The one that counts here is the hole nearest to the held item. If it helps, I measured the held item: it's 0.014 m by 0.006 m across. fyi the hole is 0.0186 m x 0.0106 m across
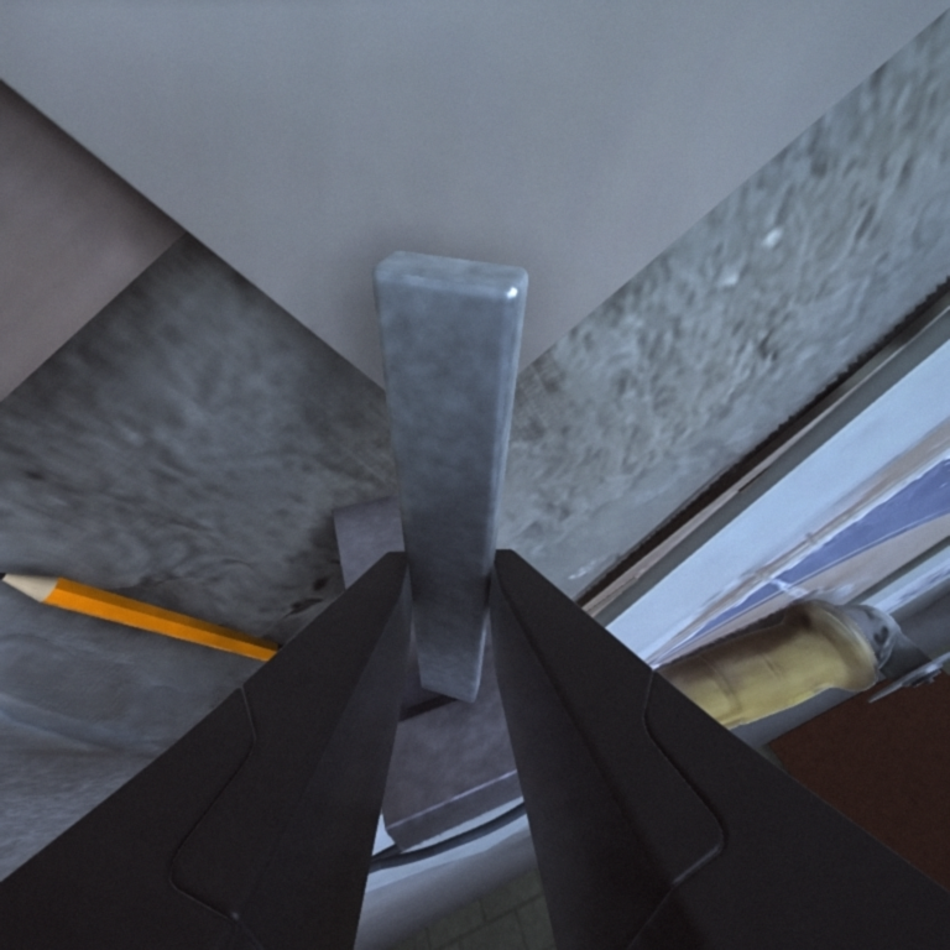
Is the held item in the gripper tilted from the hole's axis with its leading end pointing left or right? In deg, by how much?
left, 1.5 deg

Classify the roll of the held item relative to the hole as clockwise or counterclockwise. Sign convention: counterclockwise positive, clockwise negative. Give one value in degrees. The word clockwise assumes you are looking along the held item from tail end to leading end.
-35.6

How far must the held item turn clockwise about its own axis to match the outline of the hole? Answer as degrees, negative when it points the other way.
-35.6
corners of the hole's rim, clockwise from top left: [385, 681], [454, 657], [467, 696], [394, 724]
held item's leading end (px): [450, 684]
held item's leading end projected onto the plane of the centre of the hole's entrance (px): [450, 688]

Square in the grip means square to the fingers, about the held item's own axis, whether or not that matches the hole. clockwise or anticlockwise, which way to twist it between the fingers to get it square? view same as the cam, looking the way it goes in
anticlockwise

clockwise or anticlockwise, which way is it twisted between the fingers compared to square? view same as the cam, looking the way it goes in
clockwise
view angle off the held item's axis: 20.2 deg

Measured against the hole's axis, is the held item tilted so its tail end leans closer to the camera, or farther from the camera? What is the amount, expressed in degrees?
closer, 0.9 deg

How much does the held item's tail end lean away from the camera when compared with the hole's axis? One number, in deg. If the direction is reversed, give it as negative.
-0.9
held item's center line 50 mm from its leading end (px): [450, 572]
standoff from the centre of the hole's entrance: 2.2 mm
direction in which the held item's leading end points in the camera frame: [-0.04, 0.72, 0.69]
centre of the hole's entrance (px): [426, 688]
